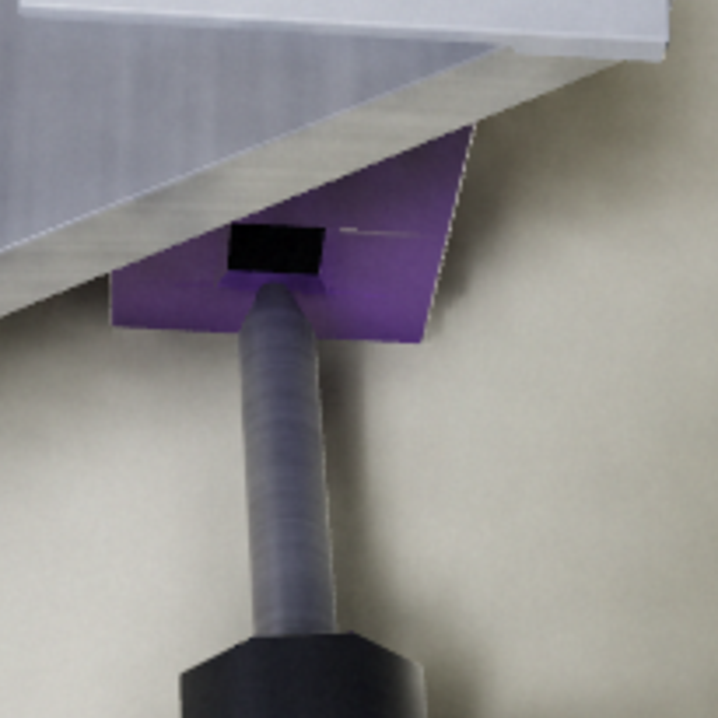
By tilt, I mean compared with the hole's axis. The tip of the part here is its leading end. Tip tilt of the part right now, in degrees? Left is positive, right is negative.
+5°
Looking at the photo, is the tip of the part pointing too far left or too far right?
It's pointing too far left.
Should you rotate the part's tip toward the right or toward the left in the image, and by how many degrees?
Toward the right, 5°
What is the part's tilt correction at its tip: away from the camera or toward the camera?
The tip needs 6° toward the camera.
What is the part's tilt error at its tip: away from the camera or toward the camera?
The tip is off by 6° away from the camera.
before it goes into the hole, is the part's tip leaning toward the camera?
no
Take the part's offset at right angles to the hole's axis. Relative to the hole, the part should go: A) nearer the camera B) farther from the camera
B
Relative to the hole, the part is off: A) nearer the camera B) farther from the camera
A
